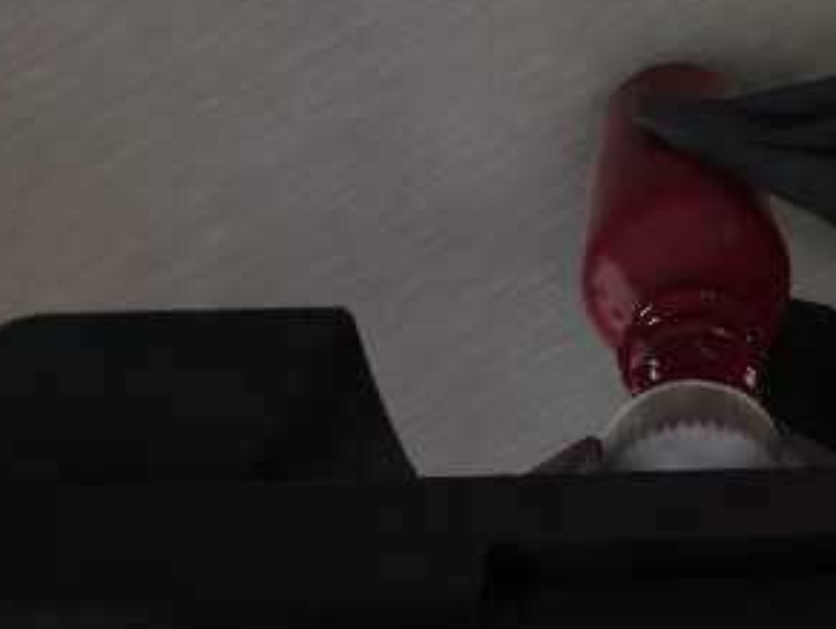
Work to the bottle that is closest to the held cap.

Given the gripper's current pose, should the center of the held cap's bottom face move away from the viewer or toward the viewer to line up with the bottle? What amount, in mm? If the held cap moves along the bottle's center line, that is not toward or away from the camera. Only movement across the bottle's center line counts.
away, 16.0 mm

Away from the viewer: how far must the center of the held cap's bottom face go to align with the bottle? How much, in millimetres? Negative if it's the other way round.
16.0
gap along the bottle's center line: 25.4 mm
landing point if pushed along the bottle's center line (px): (684, 356)

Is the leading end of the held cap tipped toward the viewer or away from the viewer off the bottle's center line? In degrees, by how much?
away, 1.8°
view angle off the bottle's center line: 41.7°
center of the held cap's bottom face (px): (690, 456)
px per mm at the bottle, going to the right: 5.0

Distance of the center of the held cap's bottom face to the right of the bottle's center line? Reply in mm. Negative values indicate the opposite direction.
-1.7

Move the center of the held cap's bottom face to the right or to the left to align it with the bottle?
right
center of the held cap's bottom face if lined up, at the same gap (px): (705, 531)

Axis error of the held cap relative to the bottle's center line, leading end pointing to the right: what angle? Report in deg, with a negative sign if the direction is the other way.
0.7
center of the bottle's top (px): (697, 422)
